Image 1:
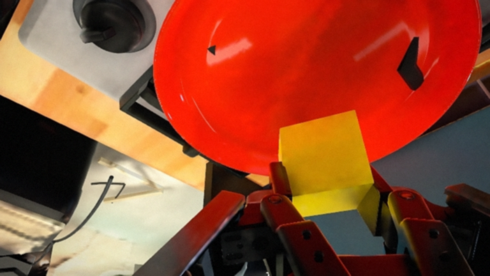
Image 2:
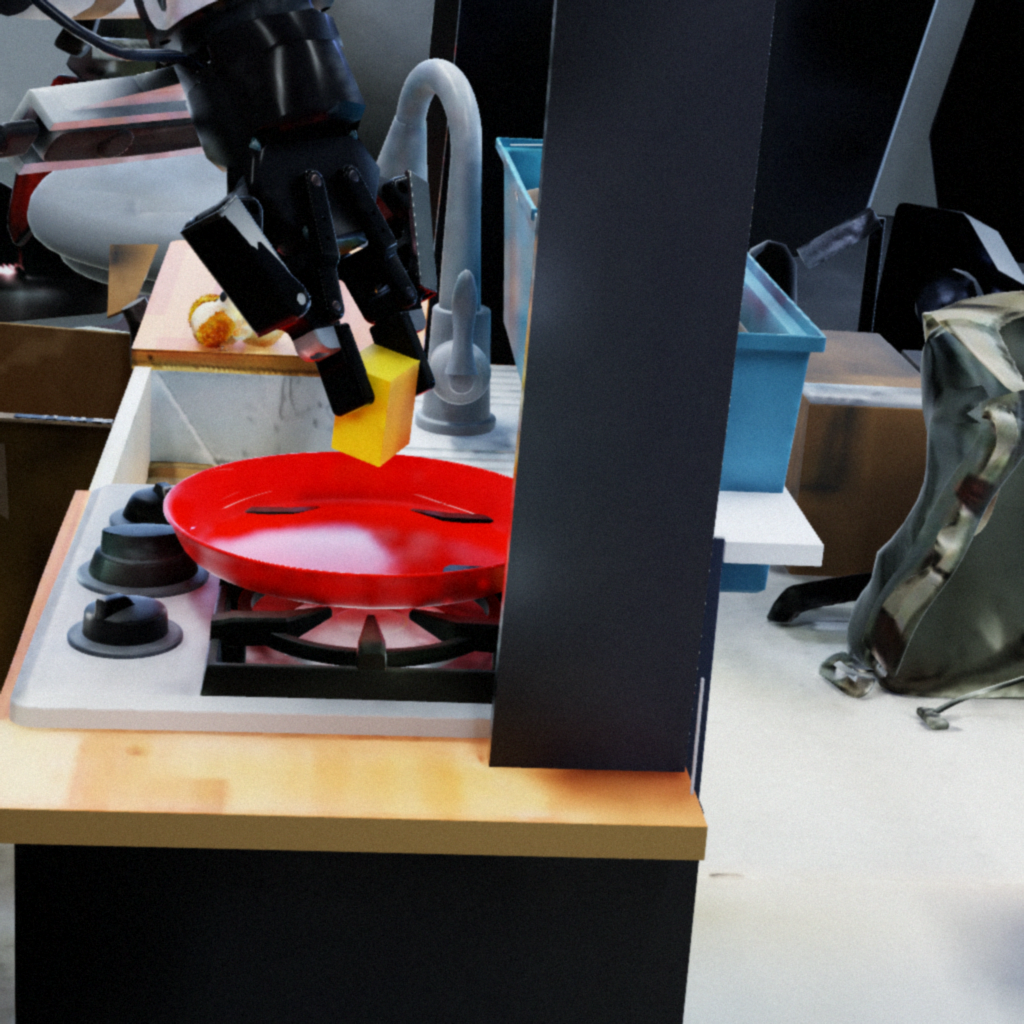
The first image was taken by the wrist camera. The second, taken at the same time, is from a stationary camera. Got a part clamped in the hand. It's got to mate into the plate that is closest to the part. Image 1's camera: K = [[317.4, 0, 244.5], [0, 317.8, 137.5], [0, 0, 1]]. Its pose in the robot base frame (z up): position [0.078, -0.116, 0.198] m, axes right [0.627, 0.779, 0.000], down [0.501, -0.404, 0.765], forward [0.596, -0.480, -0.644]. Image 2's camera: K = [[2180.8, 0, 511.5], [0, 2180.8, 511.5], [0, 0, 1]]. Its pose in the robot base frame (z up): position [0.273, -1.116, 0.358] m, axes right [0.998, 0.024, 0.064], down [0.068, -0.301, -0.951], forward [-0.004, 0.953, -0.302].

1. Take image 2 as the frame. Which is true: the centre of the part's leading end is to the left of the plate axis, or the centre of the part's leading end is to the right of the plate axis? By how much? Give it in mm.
right, 0.7 mm
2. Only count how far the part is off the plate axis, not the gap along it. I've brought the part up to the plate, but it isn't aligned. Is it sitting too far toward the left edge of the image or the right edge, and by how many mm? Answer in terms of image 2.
The right edge, 0.7 mm
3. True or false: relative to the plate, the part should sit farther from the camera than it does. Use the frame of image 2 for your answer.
True
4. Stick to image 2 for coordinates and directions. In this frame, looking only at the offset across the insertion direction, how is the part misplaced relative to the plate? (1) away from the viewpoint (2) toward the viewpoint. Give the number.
2
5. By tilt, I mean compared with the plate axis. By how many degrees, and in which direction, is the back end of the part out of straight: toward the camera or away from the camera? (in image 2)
3.4°, toward the camera
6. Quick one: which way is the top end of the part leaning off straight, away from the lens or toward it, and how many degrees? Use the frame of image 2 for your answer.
Toward the lens, 3.4°
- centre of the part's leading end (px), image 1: [312, 134]
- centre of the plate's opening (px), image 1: [308, 95]
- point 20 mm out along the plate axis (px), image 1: [312, 119]
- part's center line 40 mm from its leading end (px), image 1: [323, 203]
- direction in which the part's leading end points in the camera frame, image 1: [-0.01, -0.82, 0.57]
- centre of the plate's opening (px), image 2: [366, 508]
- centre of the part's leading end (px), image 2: [370, 446]
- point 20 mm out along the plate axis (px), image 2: [368, 466]
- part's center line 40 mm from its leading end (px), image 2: [381, 361]
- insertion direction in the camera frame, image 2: [-0.06, 0.95, 0.30]
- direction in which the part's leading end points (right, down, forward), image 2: [-0.14, 0.93, 0.35]
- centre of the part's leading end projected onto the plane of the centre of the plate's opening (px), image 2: [367, 509]
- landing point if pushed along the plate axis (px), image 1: [306, 97]
